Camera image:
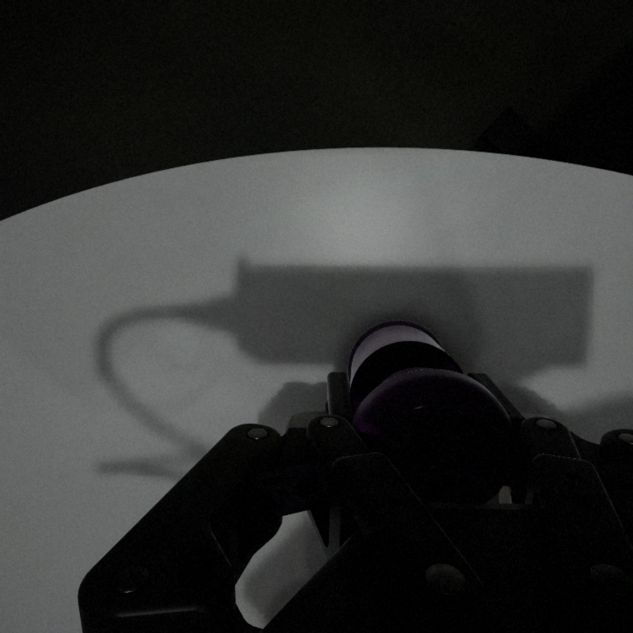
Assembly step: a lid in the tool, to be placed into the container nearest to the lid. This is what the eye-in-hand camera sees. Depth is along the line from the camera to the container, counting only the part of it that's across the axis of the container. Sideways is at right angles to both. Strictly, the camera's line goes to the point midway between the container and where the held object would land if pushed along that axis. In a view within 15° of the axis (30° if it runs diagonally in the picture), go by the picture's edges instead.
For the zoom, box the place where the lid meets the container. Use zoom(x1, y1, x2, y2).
zoom(280, 290, 510, 520)
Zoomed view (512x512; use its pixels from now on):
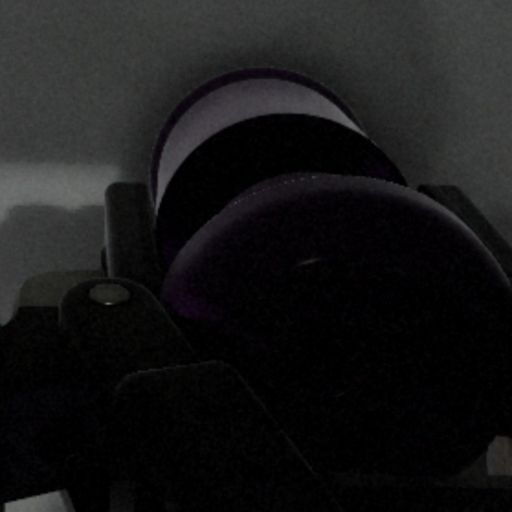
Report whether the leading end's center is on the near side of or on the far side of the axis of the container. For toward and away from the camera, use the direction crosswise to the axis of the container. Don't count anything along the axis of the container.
near side
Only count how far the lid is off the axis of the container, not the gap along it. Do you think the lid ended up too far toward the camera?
Yes
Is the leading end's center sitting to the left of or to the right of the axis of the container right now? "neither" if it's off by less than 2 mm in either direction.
neither
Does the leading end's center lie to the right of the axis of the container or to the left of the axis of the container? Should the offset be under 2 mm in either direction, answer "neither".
neither
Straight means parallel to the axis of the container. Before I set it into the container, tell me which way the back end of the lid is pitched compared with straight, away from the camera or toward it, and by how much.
Away from the camera by 14°
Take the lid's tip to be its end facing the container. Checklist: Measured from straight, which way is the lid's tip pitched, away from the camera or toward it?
The tip is pitched 14° toward the camera.
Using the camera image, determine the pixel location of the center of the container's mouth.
[286, 244]
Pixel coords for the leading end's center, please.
[301, 262]
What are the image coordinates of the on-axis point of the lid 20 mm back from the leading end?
[329, 342]
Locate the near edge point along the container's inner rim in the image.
[241, 130]
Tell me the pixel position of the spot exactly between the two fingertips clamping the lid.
[276, 232]
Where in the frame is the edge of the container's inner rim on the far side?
[330, 356]
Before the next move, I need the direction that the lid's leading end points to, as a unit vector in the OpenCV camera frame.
[0.02, -0.34, 0.94]
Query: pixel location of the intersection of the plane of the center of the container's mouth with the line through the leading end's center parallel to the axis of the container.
[289, 233]
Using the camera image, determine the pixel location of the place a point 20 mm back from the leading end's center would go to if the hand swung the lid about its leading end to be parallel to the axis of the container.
[319, 307]
